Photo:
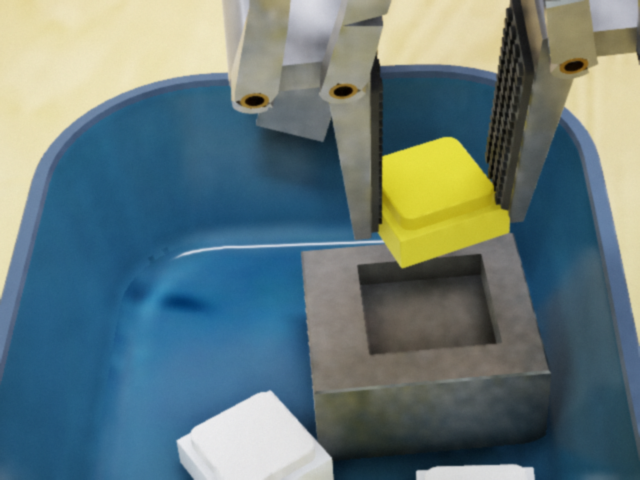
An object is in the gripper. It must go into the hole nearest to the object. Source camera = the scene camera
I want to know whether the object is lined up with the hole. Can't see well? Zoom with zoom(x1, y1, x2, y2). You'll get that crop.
zoom(280, 100, 590, 410)
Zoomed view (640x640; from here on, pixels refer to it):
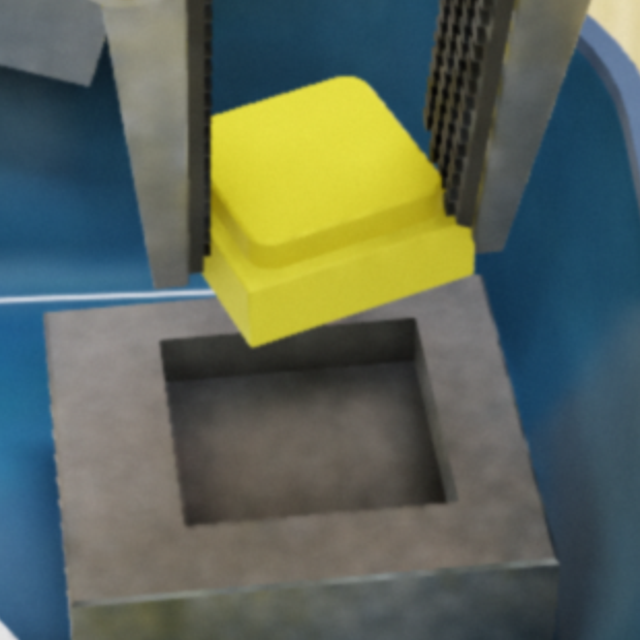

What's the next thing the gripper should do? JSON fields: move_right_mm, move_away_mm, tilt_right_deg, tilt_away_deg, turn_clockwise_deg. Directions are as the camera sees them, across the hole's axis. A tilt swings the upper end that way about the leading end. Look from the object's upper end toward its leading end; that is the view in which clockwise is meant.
{"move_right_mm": -1.0, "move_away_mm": -1.4, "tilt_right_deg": 1, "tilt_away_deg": 1, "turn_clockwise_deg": 18}

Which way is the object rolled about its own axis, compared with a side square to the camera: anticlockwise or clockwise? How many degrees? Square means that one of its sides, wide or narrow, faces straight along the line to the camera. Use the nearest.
24° anticlockwise

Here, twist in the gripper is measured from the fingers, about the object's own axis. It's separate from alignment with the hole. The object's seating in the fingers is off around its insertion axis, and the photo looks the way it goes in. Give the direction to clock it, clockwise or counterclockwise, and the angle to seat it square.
clockwise, 17°

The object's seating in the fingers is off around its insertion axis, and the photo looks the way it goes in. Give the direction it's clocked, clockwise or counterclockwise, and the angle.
counterclockwise, 17°
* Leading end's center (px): [311, 238]
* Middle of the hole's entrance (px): [304, 418]
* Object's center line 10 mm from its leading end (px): [309, 180]
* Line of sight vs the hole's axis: 46°
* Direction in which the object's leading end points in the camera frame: [0.07, 0.74, 0.67]

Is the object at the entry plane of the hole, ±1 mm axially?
No
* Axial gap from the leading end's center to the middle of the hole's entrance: 31.2 mm
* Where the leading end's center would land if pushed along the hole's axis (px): [311, 410]
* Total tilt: 1°
